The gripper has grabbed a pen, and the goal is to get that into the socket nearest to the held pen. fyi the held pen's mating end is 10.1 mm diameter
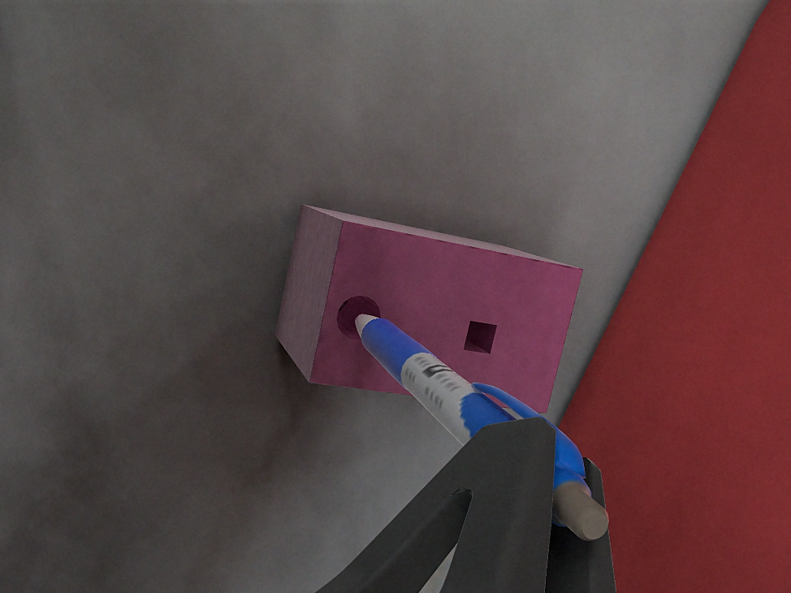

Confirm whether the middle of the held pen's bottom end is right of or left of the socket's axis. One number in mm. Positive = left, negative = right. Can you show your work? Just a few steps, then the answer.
Leading end at (361, 320), socket at (358, 318)
Gap along the axis ≈ 3.5 mm
Pushed straight in, it lands at (358, 318)
Its miss has a component of 0.1 px left
Scale that way ≈ 3.16 px/mm
Offset = 0.1 / 3.16 = 0.0 mm
Answer: 0.0
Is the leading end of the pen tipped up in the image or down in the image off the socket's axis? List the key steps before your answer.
Leading end at (361, 320)
50 mm back along its center line: (408, 361)
If it were straight, that would be at (418, 366)
The difference has a component of 5.6 px up in the image
At about 3.99 px/mm, that's 5.6 / 3.99 = 1.4 mm
Its rear end leans asin(1.4 / 50) = 2° that way, so its leading end points down in the image
Answer: Down
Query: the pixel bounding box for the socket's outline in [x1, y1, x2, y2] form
[336, 295, 380, 340]
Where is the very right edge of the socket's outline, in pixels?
(380, 316)
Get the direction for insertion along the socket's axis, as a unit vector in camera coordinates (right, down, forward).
[-0.30, -0.21, 0.93]
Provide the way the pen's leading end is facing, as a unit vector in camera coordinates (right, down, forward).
[-0.25, -0.18, 0.95]
